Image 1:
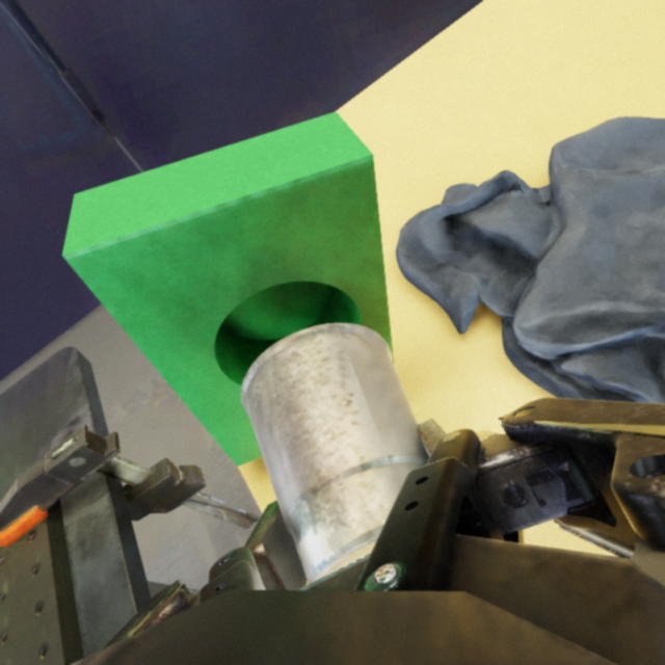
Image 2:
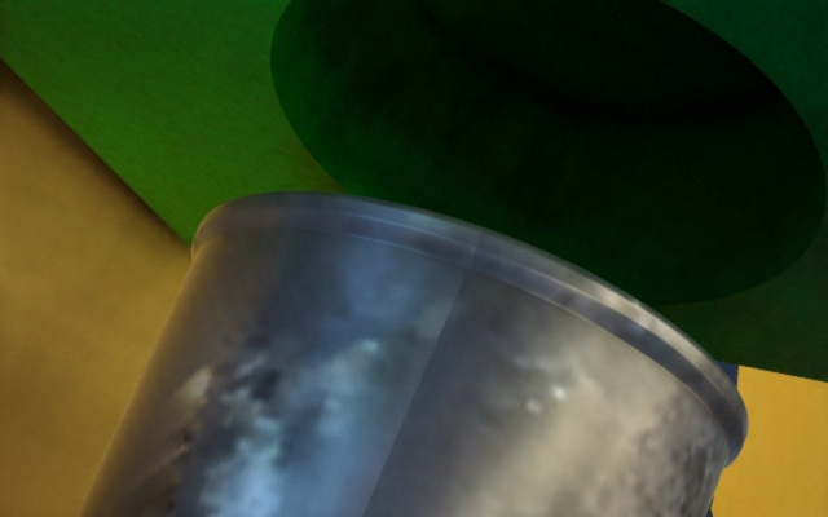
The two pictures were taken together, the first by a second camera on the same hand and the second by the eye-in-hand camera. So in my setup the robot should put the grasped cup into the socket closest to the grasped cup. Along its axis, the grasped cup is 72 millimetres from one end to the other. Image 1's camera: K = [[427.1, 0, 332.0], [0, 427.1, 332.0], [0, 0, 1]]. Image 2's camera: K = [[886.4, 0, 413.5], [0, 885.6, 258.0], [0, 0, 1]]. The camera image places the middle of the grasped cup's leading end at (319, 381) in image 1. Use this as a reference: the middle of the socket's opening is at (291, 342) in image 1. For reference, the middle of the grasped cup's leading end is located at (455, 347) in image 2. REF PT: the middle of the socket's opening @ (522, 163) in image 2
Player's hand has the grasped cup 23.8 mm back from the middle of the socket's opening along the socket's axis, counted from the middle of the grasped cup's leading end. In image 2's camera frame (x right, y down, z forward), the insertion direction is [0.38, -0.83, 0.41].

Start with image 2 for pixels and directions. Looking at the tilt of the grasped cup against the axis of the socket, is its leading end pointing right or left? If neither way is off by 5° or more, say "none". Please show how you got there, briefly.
Leading end at (455, 347)
20 mm back along its center line: (392, 506)
If it were straight, that would be at (389, 505)
The difference has a component of 2.9 px right
At about 9.11 px/mm, that's 2.9 / 9.11 = 0.3 mm
Its rear end leans asin(0.3 / 20) = 1° that way, so its leading end points left
Final answer: none
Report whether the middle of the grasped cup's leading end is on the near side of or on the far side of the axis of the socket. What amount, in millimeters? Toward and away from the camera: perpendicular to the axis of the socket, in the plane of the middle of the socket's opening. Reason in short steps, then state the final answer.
Image 2: leading end at (455, 347), socket at (522, 163)
Image 1: leading end at (319, 381), socket at (291, 342)
Let g be the gap along the axis, d the offset away from image 2's camera, and s the offset to the right in image 2
s ≈ 1.0 mm
In image 2 it looks 23.2 mm out along the axis: 0.84 g + 0.54 d = 23.2
In image 1 it looks 5.6 mm across the axis (right is positive): 0.89 d + 0.45 s = 5.6
Solving: g = 23.9 mm, d = 5.8 mm
Final answer: Far side, 5.8 mm
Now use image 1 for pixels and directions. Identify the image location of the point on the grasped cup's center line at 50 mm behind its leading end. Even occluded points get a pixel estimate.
(361, 493)
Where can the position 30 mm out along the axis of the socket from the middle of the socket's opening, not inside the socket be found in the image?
(309, 395)
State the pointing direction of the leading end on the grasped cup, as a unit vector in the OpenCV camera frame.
[-0.31, -0.68, 0.66]
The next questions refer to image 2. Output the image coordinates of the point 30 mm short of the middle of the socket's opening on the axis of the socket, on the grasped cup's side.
(433, 376)
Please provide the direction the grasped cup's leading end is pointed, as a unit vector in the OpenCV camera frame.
[0.36, -0.84, 0.41]
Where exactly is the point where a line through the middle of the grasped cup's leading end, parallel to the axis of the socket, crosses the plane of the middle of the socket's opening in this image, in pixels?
(520, 188)
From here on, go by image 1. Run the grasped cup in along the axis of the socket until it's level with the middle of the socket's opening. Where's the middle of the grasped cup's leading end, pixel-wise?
(304, 341)
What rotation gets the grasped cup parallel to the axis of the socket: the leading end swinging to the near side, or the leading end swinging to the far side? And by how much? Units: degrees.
Near side, 1°
